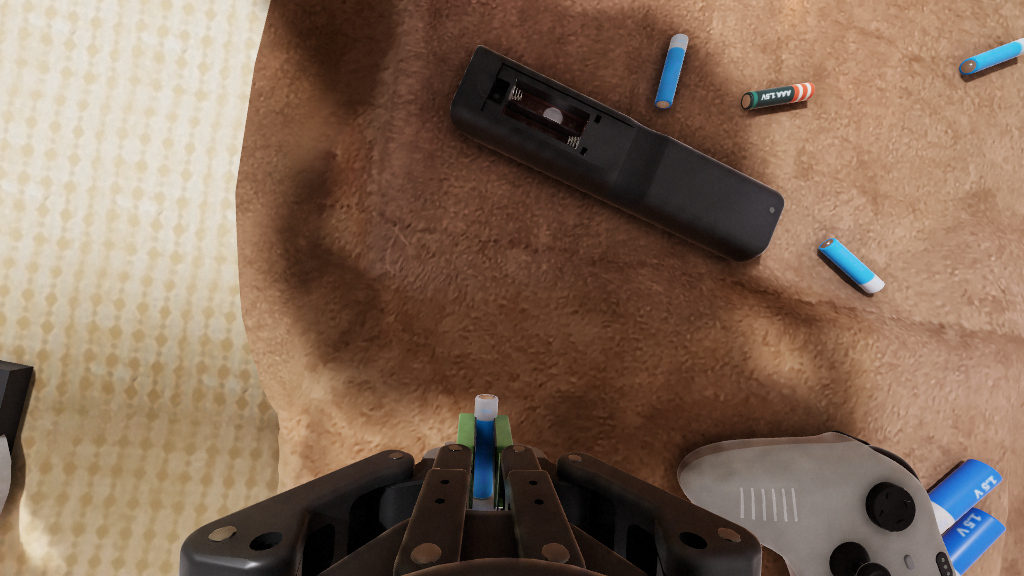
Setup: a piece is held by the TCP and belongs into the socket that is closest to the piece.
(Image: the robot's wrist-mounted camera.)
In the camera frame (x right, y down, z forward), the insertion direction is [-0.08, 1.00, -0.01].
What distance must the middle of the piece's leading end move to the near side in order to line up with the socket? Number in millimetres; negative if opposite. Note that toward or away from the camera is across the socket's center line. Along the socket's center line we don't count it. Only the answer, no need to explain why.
-3.1
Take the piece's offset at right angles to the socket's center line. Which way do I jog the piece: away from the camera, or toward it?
away
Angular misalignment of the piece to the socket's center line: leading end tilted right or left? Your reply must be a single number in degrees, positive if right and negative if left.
1
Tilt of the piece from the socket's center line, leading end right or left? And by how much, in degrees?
1° right
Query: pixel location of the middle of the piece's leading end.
(481, 495)
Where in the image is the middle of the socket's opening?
(481, 493)
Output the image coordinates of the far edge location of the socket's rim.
(481, 487)
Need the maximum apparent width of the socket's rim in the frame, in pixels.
24
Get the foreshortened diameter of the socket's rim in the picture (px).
13
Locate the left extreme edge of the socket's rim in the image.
(469, 493)
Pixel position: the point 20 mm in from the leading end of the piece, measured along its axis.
(483, 450)
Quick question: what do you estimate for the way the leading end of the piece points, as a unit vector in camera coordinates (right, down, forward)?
[-0.06, 1.00, -0.02]
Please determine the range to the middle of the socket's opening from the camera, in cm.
19.8 cm
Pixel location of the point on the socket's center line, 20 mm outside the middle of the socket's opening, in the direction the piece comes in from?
(484, 450)
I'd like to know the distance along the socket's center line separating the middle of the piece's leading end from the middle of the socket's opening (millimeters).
1.0
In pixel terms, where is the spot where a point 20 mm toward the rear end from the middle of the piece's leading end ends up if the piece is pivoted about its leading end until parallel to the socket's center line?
(484, 450)
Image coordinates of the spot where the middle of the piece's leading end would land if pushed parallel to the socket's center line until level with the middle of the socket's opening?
(480, 497)
